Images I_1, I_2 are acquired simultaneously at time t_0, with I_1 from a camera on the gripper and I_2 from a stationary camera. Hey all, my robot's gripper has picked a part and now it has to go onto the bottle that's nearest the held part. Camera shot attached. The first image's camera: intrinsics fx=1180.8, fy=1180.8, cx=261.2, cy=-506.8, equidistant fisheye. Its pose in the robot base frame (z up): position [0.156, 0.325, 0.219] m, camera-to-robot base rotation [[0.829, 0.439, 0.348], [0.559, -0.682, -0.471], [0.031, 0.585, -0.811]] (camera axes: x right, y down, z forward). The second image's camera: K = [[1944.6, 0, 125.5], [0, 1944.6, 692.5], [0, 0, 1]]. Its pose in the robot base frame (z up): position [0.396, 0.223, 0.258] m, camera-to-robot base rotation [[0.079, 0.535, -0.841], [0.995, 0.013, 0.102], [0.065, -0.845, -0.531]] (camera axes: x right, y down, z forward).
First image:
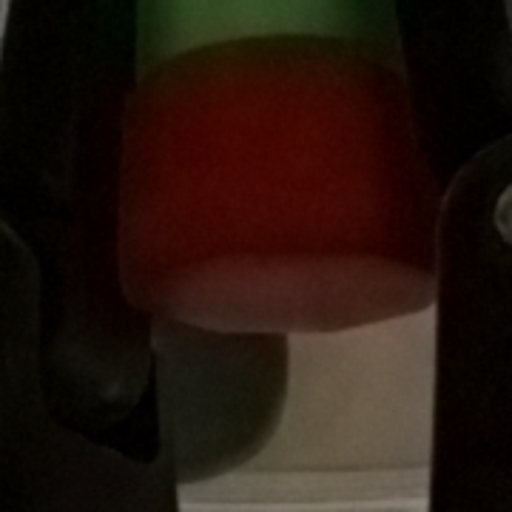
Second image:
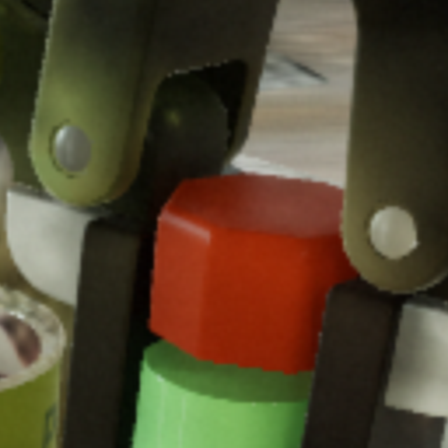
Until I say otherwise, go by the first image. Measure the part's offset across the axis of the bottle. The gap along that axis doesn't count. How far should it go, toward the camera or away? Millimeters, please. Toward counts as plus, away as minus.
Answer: -1.8 mm

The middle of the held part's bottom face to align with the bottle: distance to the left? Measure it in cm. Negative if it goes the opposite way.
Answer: 0.02

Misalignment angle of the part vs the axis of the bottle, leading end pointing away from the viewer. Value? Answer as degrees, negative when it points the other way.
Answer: 1
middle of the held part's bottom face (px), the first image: (284, 128)
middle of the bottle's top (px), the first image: (280, 100)
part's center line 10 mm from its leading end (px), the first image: (288, 252)
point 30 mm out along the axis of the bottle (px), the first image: (298, 483)
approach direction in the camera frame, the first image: [-0.03, -0.58, 0.81]
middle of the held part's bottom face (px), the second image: (262, 329)
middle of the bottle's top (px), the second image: (246, 360)
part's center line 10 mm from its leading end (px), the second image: (272, 236)
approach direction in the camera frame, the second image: [-0.07, 0.84, 0.53]
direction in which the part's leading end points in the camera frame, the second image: [-0.07, 0.85, 0.51]
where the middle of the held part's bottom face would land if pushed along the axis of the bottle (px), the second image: (259, 358)
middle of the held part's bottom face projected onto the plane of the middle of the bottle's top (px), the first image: (282, 90)

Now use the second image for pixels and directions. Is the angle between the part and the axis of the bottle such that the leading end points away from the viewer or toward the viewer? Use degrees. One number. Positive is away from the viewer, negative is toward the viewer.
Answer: -1
